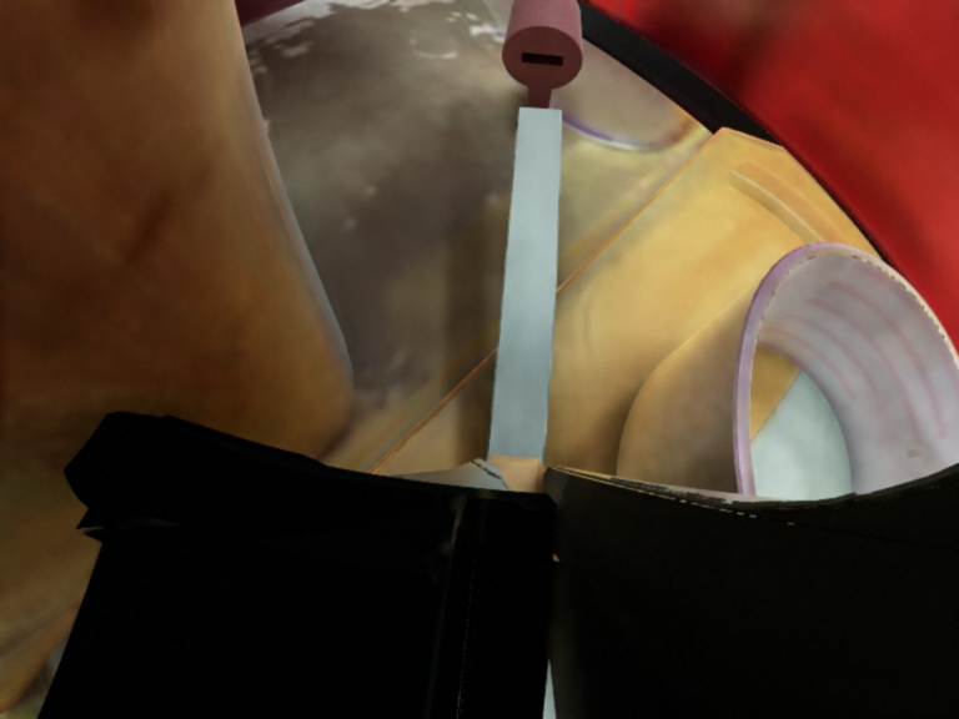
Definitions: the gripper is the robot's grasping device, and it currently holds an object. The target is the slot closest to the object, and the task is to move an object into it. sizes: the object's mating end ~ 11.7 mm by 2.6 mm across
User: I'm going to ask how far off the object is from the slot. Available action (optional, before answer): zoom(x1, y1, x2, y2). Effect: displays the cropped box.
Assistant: zoom(410, 40, 610, 240)
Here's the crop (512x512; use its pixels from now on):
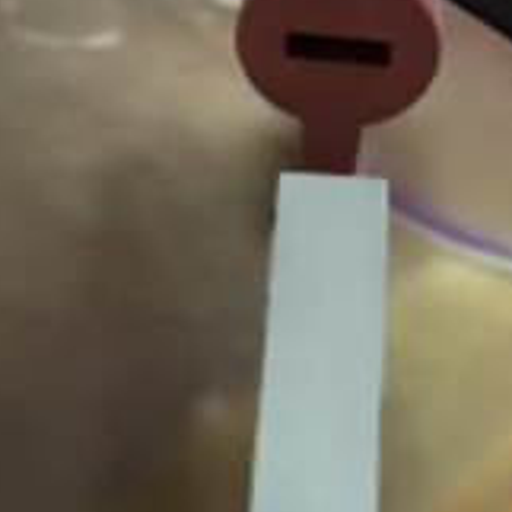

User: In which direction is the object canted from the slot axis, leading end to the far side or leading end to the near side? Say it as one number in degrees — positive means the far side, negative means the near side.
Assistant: -9.3

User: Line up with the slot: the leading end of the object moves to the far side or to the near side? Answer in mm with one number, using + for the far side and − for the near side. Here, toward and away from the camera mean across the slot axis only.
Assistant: -2.1
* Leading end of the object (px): (331, 180)
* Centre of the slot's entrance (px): (338, 49)
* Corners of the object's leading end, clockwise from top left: (276, 169), (387, 176), (386, 192), (276, 185)
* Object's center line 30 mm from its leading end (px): (319, 412)
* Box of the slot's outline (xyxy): [283, 31, 393, 67]
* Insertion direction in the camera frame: [0.13, -0.93, 0.35]
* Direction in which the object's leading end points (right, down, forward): [0.10, -0.97, 0.20]
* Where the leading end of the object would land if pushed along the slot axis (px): (340, 64)
